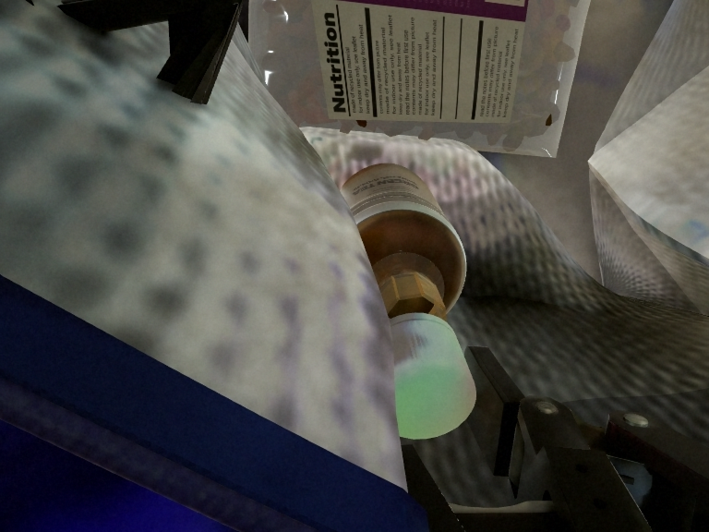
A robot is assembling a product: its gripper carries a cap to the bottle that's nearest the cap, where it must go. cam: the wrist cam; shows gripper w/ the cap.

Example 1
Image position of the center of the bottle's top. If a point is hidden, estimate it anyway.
(414, 324)
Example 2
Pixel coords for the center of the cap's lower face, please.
(410, 350)
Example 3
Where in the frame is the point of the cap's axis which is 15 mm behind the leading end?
(417, 383)
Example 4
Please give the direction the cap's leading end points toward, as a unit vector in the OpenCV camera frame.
[-0.04, -0.53, 0.85]
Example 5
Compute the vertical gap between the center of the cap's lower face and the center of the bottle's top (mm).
23 mm
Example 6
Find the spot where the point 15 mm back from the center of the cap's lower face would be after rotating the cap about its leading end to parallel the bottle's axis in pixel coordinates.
(416, 375)
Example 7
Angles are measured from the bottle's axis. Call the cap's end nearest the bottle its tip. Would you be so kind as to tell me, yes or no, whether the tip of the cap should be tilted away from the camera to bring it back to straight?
Yes
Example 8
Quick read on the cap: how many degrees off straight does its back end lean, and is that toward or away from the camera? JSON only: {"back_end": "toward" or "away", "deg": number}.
{"back_end": "away", "deg": 12}
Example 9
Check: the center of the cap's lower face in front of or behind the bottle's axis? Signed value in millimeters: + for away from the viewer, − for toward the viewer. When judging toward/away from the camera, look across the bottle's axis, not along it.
-3
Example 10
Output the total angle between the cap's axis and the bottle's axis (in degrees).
12 degrees
